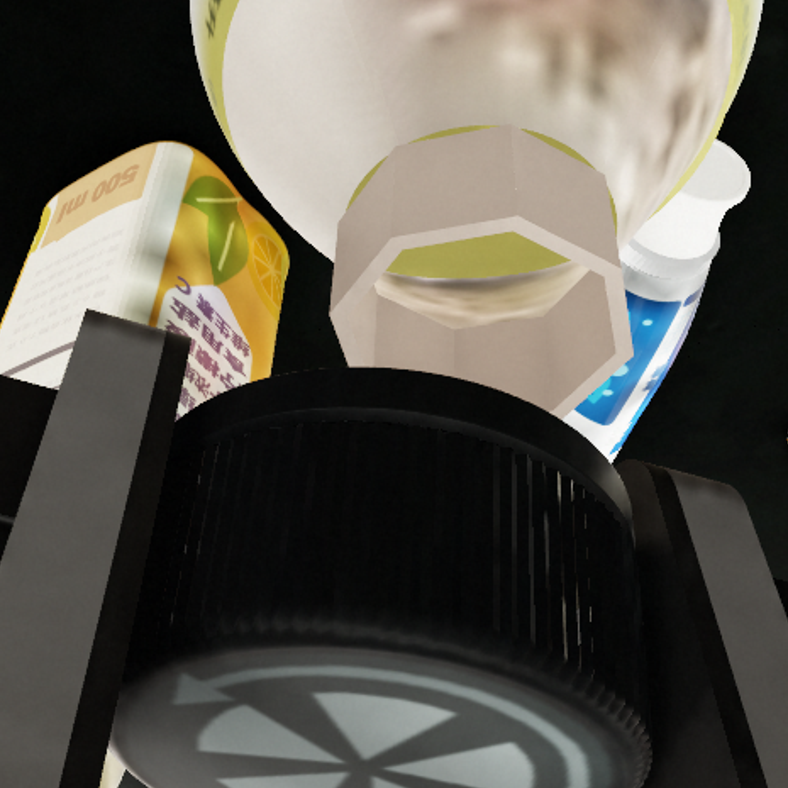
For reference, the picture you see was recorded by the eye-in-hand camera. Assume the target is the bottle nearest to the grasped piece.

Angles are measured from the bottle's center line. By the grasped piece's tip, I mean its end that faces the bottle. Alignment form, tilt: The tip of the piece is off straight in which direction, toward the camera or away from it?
The tip is off straight by 4° toward the camera.

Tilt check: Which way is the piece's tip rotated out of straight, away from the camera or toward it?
The tip is rotated 4° toward the camera.

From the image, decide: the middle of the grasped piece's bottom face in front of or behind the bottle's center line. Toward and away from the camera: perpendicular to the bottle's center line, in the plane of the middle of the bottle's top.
in front

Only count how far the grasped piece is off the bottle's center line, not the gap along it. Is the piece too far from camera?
No

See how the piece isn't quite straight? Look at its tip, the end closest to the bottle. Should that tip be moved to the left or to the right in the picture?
Left
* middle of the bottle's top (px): (482, 336)
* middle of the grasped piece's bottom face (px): (381, 522)
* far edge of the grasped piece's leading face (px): (388, 638)
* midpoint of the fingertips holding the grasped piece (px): (368, 558)
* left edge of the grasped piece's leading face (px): (145, 511)
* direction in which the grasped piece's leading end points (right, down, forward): [0.11, -0.73, 0.67]
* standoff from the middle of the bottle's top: 25.2 mm
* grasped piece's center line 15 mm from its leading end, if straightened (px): (370, 740)
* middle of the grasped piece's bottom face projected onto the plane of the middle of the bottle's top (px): (393, 269)
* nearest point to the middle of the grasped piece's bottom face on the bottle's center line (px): (491, 590)
